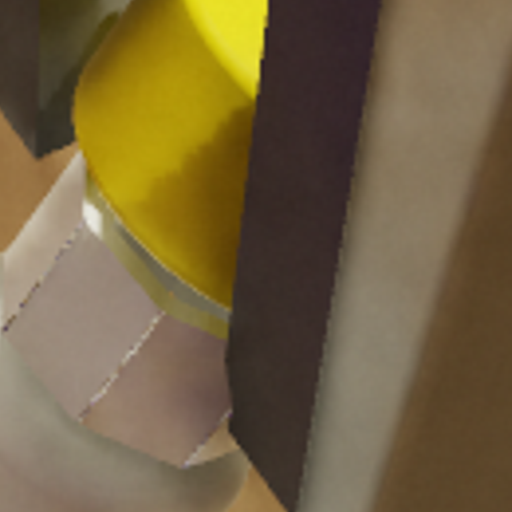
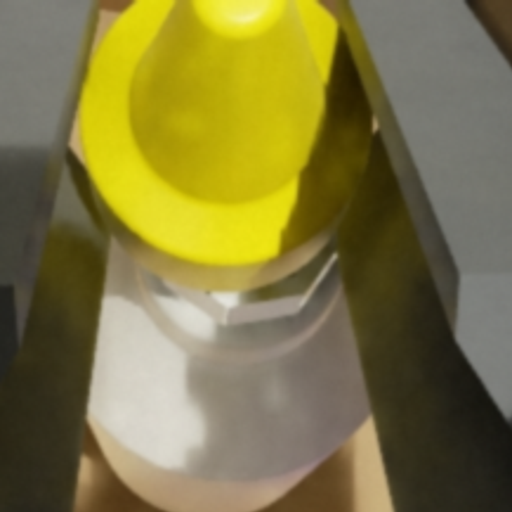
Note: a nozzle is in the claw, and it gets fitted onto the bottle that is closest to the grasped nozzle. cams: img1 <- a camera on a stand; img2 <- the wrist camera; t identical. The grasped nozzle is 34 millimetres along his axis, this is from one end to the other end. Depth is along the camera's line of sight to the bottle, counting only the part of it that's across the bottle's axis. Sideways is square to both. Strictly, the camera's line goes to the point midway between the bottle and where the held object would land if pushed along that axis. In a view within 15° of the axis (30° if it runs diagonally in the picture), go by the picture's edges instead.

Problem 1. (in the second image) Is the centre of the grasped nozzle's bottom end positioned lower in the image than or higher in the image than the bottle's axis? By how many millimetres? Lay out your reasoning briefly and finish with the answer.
Bottom at (222, 160), bottle at (249, 206)
Gap along the axis ≈ 0.5 mm
Pushed straight on, it lands at (221, 162)
Its miss has a component of 43.6 px toward the top of the picture
Scale that way ≈ 13.37 px/mm
Offset = 43.6 / 13.37 = 3.3 mm
Final answer: 3.3 mm higher
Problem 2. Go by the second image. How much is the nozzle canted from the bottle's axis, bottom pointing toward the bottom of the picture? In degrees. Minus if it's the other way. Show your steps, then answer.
Bottom at (222, 160)
30 mm back along its center line: (236, 12)
If it were straight, that would be at (237, 10)
The difference has a component of 2.3 px toward the bottom of the picture
At about 18.12 px/mm, that's 2.3 / 18.12 = 0.1 mm
Its top leans asin(0.1 / 30) = 0° that way
Final answer: 0
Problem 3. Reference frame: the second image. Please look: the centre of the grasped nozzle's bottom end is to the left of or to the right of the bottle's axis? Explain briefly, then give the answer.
Bottom at (222, 160), bottle at (249, 206)
Gap along the axis ≈ 0.5 mm
Pushed straight on, it lands at (221, 162)
Its miss has a component of 28.0 px to the left
Scale that way ≈ 13.34 px/mm
Offset = 28.0 / 13.34 = 2.1 mm
Final answer: left
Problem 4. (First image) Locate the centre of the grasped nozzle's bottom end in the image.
(243, 196)
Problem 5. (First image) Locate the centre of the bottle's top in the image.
(214, 238)
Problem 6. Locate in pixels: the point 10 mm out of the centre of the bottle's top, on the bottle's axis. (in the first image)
(322, 95)
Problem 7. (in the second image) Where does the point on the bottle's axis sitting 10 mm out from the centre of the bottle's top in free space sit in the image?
(256, 170)
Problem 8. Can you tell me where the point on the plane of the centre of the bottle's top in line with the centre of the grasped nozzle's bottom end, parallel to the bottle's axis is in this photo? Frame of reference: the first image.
(238, 203)
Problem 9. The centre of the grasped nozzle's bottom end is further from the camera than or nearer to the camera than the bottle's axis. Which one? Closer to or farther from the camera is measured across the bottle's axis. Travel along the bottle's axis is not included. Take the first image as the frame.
further
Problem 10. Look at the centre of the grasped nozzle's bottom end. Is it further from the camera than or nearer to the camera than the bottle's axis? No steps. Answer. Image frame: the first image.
further
